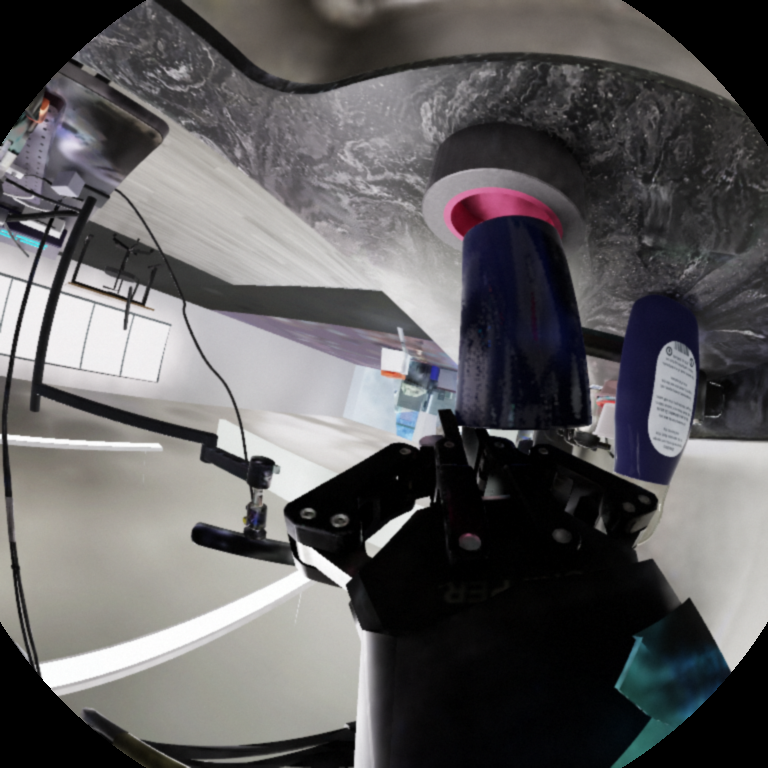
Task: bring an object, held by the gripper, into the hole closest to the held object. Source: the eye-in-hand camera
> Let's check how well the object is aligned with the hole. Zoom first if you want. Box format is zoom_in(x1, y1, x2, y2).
zoom_in(300, 80, 680, 460)
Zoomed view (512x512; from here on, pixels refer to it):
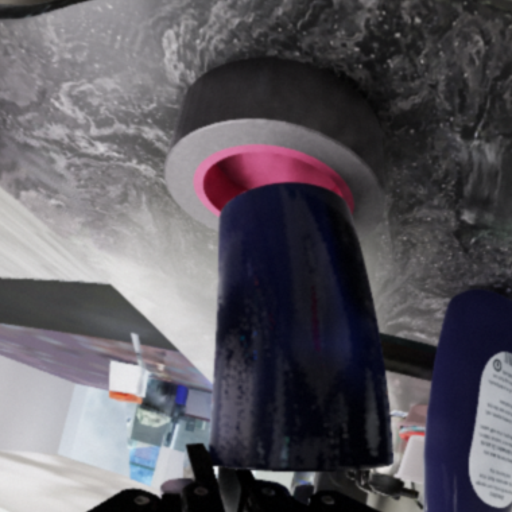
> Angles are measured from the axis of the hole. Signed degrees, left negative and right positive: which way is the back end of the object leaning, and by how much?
+14°
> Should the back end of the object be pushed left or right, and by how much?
Left, 14°
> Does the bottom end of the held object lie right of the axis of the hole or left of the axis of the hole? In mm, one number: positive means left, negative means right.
-6.2
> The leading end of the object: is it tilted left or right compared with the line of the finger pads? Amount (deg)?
left, 2 degrees
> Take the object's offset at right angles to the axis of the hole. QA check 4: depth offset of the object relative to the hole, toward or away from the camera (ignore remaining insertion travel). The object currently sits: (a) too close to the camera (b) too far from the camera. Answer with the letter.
a
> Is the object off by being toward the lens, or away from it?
Toward the lens, 1.9 mm.
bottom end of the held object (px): [284, 215]
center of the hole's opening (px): [273, 198]
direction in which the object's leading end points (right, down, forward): [0.01, -1.00, 0.05]
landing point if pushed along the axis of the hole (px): [286, 198]
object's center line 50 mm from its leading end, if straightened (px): [268, 318]
